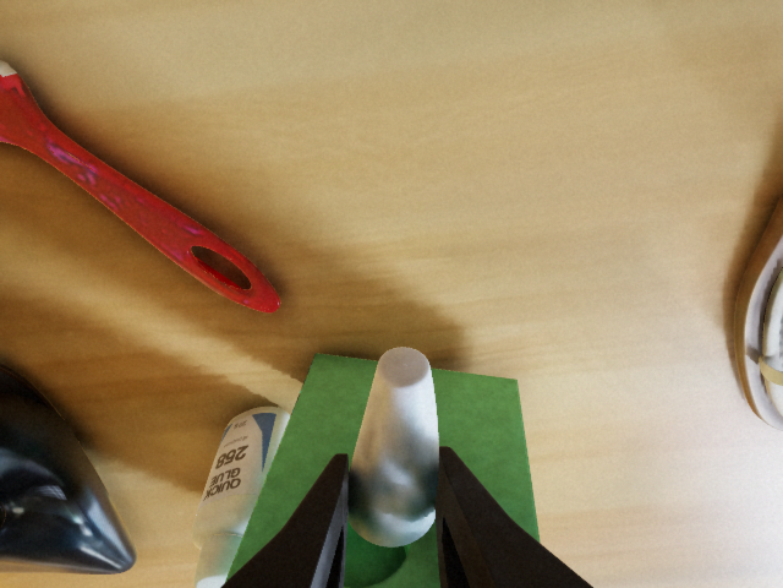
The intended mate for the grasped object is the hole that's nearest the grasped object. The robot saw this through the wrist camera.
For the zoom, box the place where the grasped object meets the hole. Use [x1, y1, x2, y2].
[120, 118, 590, 588]
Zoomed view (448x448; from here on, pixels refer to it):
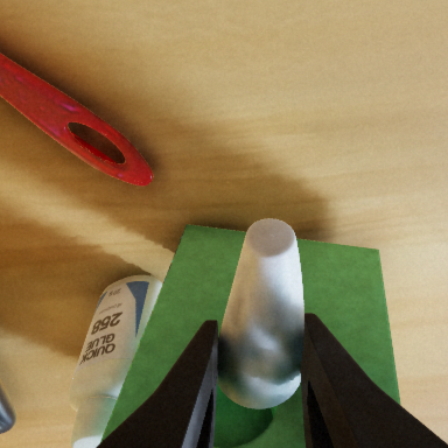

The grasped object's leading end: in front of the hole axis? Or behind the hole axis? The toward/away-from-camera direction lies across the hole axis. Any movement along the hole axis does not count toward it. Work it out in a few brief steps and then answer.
Leading end at (257, 365), hole at (226, 396)
Gap along the axis ≈ 17.2 mm
Pushed straight in, it lands at (254, 401)
Its miss has a component of 2.9 px toward the viewer
Scale that way ≈ 3.43 px/mm
Offset = 2.9 / 3.43 = 0.8 mm
So: in front

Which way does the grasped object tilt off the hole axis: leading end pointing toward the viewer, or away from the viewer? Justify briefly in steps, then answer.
Leading end at (257, 365)
50 mm back along its center line: (269, 256)
If it were straight, that would be at (273, 218)
The difference has a component of 34.4 px toward the viewer
At about 3.49 px/mm, that's 34.4 / 3.49 = 9.9 mm
Its rear end leans asin(9.9 / 50) = 11° that way, so its leading end points away from the viewer
So: away

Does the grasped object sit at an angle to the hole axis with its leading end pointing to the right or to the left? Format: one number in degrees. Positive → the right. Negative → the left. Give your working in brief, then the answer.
Leading end at (257, 365)
50 mm back along its center line: (269, 256)
If it were straight, that would be at (273, 218)
The difference has a component of 3.2 px to the left
At about 5.16 px/mm, that's 3.2 / 5.16 = 0.6 mm
Its rear end leans asin(0.6 / 50) = 1° that way, so its leading end points to the right
So: +1

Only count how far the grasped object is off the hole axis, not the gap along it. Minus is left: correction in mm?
-8.0 mm

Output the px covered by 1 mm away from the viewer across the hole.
3.4

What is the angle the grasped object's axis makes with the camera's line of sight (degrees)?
22
